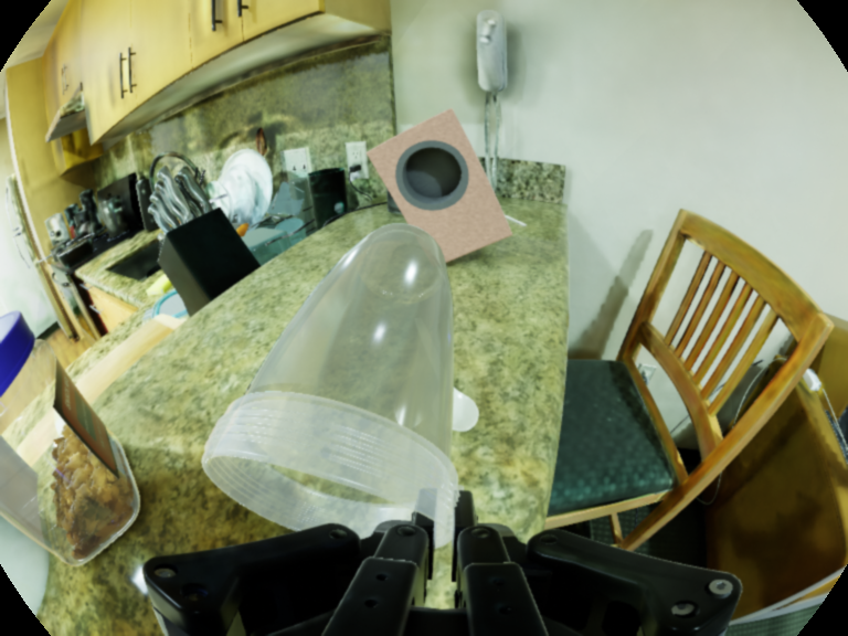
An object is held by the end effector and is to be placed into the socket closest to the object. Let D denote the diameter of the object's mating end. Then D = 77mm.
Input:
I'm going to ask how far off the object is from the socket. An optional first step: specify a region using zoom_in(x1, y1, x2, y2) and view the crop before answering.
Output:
zoom_in(110, 116, 630, 636)
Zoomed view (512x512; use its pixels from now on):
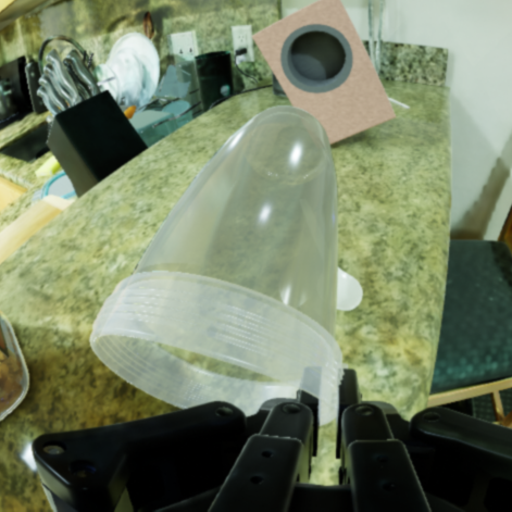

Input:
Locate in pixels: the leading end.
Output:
x=287, y=143

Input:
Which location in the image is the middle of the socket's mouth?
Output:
x=316, y=59

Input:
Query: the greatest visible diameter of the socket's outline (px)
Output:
59 px

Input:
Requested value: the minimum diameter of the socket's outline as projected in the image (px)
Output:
56 px

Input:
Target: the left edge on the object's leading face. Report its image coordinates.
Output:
x=247, y=141

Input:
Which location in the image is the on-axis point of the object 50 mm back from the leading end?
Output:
x=274, y=181

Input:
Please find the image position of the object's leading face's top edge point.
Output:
x=285, y=105

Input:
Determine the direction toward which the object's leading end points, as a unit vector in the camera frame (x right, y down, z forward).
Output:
[0.12, -0.63, 0.77]

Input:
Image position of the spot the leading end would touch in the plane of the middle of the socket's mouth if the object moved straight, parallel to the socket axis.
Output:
x=310, y=76

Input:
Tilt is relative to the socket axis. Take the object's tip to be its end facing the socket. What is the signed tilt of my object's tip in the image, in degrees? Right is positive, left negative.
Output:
1.6°

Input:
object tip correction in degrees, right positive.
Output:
-1.6

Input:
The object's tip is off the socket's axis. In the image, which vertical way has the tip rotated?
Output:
Up

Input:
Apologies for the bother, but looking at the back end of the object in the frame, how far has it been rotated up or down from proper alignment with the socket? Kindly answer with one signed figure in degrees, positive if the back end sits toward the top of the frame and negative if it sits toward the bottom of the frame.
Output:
-4.4°

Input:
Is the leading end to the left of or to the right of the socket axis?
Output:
left

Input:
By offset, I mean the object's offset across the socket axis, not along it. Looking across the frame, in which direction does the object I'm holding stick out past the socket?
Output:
To the left.

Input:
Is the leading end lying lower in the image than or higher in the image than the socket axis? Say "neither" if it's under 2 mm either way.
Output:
lower

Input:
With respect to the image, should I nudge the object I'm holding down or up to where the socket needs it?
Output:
up
